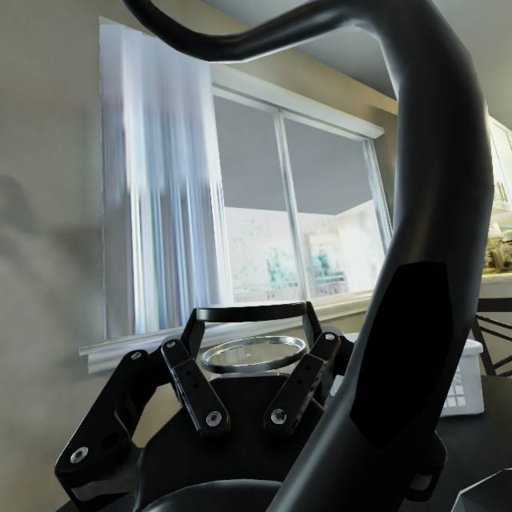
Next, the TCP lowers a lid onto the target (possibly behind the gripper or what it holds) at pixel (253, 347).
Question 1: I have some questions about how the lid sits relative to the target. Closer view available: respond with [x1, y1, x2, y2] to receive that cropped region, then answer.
[110, 200, 340, 430]
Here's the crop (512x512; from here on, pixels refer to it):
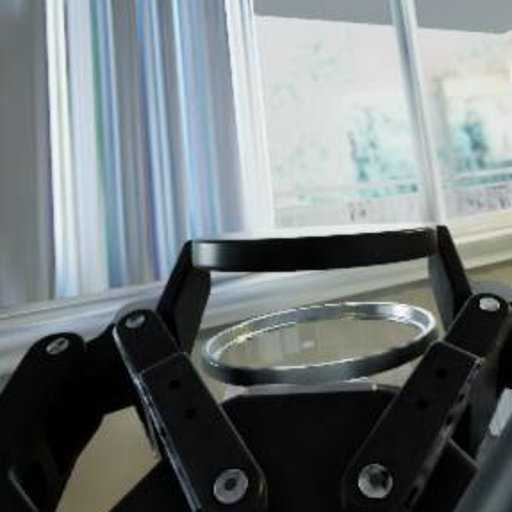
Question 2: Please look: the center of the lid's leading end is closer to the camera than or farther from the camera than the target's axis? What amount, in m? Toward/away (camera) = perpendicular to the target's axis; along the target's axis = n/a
Hard to tell from this view: probably between 0.001 m closer and 0.010 m farther. I'd look again from closer, or from another side.
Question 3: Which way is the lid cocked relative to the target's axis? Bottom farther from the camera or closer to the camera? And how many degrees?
1° closer
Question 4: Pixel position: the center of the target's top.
[319, 328]
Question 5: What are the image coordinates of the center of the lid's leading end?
[316, 257]
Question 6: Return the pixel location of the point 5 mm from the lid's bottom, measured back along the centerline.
[315, 242]
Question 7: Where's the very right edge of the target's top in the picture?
[433, 313]
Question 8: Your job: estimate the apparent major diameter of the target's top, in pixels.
236
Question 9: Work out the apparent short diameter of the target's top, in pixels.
60
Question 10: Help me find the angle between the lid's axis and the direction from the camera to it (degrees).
85
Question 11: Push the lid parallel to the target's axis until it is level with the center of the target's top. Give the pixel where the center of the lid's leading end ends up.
[324, 326]
